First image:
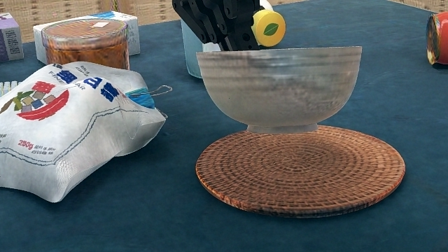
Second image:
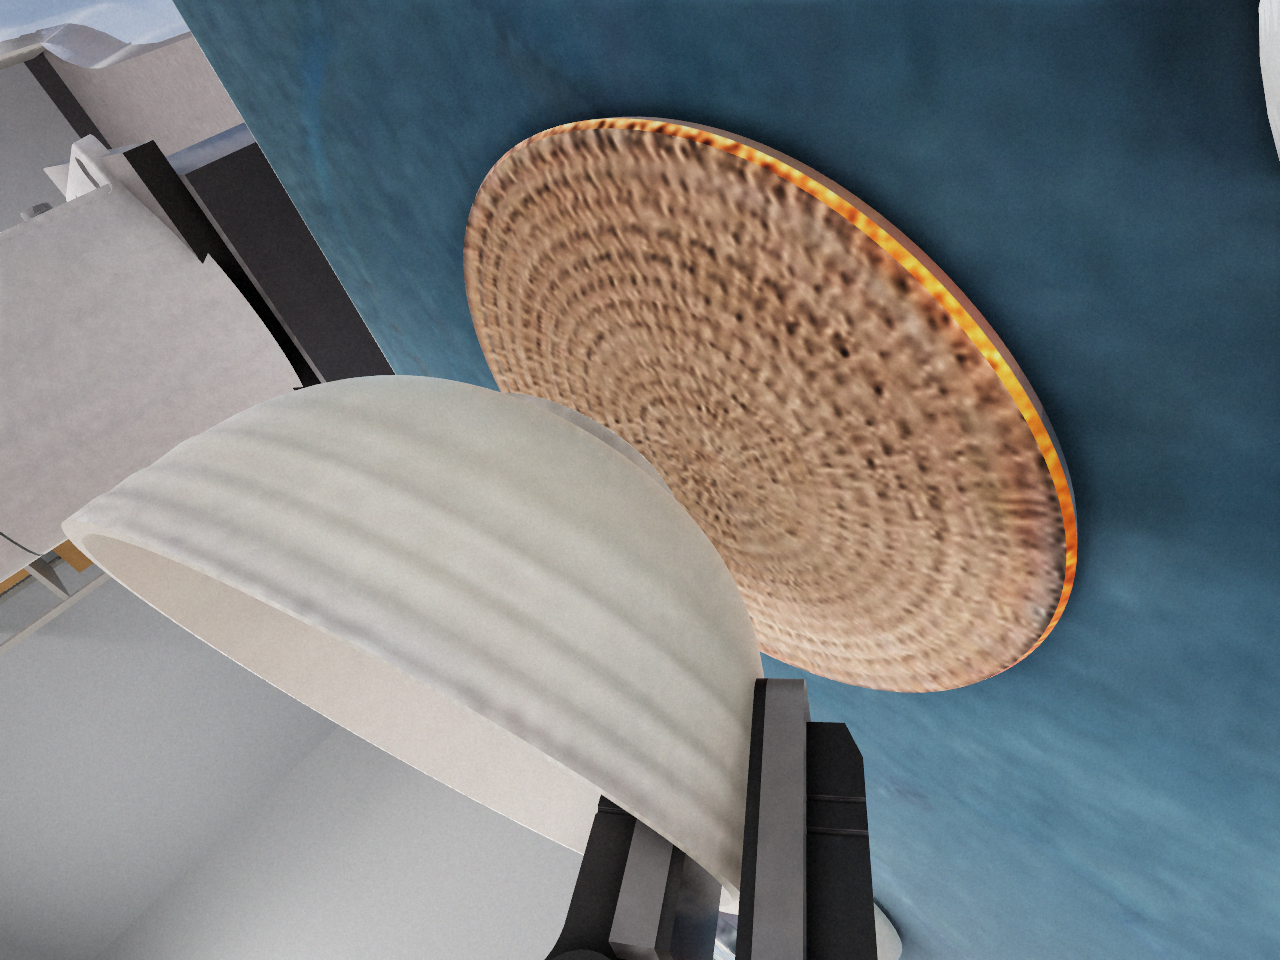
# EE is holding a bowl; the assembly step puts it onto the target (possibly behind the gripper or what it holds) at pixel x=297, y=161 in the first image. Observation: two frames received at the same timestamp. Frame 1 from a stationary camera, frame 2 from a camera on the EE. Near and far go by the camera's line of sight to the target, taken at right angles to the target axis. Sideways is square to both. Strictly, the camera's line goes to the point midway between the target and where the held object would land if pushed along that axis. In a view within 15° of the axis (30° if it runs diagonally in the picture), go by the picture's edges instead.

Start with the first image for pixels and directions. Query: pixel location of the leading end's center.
(282, 129)
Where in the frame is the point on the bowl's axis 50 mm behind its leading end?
(280, 59)
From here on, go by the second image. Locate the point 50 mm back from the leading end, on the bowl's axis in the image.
(433, 700)
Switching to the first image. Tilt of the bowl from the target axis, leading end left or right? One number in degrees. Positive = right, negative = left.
1
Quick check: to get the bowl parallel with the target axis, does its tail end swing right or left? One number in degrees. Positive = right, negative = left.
1
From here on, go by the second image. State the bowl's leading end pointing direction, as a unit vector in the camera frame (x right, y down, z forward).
[0.42, -0.75, 0.51]
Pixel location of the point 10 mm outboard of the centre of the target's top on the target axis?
(671, 483)
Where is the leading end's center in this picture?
(569, 480)
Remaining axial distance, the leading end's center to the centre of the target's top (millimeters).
30.7 mm
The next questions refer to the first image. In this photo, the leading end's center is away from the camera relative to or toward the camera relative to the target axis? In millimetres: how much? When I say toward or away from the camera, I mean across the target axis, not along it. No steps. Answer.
Toward, 14.0 mm
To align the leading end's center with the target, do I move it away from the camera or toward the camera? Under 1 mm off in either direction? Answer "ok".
Away
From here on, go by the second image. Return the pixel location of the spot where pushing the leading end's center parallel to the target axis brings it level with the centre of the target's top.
(660, 396)
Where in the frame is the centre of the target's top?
(697, 457)
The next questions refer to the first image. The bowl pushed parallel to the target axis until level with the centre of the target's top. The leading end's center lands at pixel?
(282, 169)
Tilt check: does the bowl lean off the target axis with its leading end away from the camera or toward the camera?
Toward
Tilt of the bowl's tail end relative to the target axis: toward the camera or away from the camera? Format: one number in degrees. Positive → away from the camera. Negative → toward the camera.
15
